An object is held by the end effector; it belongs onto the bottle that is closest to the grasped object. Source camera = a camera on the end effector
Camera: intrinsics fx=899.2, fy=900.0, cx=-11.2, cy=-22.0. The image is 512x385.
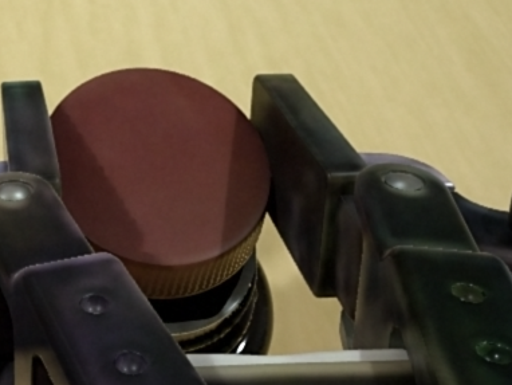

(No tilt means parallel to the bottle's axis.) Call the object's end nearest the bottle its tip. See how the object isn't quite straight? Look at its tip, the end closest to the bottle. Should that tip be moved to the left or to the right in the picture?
Right
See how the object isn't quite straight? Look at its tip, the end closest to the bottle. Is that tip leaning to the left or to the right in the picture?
Left
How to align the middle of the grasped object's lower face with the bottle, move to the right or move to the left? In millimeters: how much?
Right, 2.7 mm
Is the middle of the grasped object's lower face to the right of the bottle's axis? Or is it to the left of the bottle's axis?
Left
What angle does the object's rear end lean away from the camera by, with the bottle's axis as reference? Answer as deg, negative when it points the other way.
-1
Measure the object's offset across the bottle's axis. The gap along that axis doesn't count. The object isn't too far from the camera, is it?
Yes, it is.
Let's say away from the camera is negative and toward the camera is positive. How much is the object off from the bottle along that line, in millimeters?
-6.1 mm
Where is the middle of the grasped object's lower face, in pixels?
[147, 189]
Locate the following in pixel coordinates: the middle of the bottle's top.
[158, 239]
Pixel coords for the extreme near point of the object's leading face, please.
[137, 297]
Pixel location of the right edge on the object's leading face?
[263, 209]
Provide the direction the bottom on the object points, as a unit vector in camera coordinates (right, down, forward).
[0.01, 0.69, 0.73]
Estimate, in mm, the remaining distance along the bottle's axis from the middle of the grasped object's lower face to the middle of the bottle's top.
6.8 mm
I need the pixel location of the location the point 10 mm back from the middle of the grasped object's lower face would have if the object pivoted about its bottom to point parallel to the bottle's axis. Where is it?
[149, 157]
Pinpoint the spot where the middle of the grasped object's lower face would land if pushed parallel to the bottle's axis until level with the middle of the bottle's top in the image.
[145, 208]
